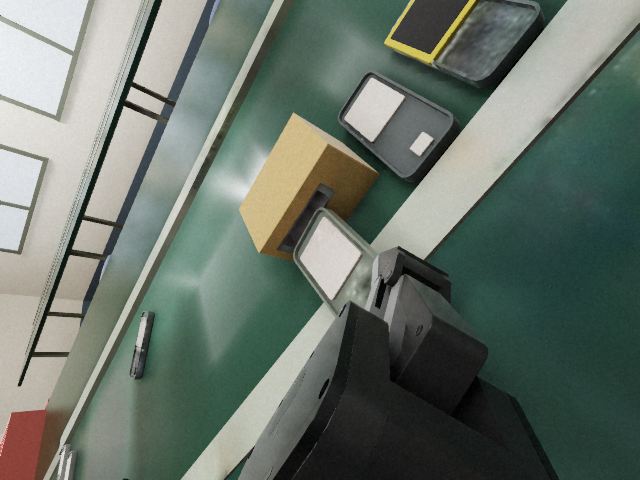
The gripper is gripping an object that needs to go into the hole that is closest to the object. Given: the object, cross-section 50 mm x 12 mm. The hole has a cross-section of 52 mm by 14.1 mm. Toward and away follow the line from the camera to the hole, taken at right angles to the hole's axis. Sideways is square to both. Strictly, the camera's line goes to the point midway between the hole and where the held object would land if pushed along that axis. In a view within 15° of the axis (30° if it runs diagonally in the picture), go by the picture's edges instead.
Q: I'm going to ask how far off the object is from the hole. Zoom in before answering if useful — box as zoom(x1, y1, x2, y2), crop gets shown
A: zoom(220, 110, 430, 320)
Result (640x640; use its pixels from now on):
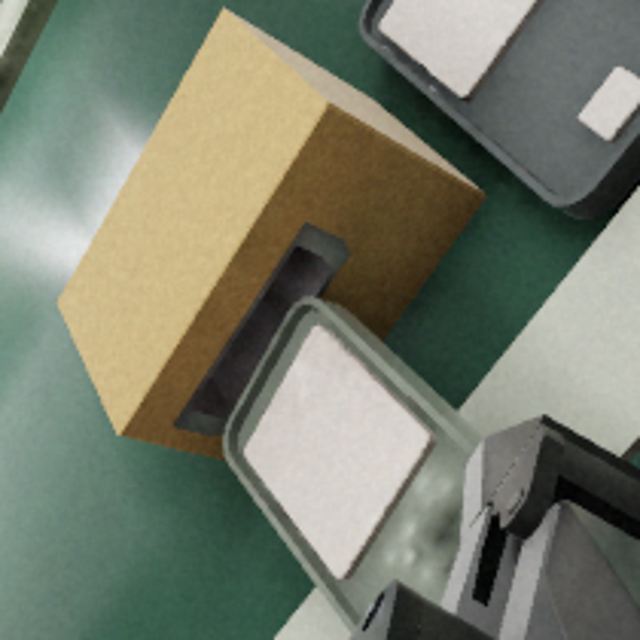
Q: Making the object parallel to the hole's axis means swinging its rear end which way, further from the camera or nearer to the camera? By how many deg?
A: 1.2° further
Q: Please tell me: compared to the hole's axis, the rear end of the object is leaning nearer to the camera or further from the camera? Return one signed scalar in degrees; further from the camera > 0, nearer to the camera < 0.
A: -1.2
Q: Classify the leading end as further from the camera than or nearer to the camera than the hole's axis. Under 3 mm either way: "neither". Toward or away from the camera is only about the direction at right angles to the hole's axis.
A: Further
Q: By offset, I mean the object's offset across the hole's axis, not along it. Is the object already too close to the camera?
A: No
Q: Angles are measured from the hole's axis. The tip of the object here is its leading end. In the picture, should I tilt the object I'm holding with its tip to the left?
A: No
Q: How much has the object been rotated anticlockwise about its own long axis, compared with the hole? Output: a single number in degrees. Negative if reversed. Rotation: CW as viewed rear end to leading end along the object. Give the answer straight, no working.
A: 2.2
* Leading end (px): [273, 371]
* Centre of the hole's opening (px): [262, 337]
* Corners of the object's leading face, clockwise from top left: [295, 298], [327, 309], [254, 438], [221, 431]
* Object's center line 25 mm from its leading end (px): [320, 423]
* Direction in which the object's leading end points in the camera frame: [-0.48, -0.53, 0.70]
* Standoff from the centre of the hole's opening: 1.5 mm
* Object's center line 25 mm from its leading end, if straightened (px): [314, 430]
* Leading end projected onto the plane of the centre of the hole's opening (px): [271, 367]
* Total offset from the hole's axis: 10.9 mm
